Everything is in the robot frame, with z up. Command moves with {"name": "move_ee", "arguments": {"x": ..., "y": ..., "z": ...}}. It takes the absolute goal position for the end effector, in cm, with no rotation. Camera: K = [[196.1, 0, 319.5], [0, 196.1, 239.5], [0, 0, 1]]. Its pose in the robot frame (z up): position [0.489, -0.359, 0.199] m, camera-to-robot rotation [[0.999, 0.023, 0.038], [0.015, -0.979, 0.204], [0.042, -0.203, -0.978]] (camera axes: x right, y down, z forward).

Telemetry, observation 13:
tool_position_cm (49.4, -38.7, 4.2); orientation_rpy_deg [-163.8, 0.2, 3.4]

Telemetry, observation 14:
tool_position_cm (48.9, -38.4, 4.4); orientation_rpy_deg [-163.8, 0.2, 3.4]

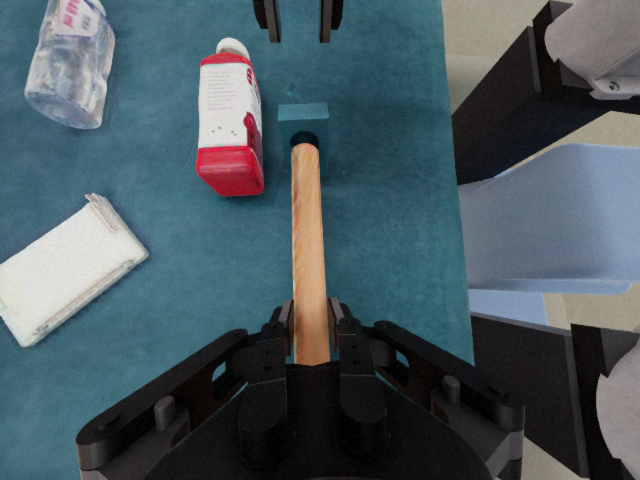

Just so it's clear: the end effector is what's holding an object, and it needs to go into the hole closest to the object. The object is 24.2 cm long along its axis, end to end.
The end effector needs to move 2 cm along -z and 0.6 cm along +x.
{"name": "move_ee", "arguments": {"x": 49.5, "y": -38.4, "z": 2.4}}

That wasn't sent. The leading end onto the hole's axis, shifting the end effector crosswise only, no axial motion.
{"name": "move_ee", "arguments": {"x": 48.9, "y": -38.4, "z": 4.2}}

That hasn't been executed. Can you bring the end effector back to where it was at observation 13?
{"name": "move_ee", "arguments": {"x": 49.4, "y": -38.7, "z": 4.2}}

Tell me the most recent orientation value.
[-163.8, 0.2, 3.4]
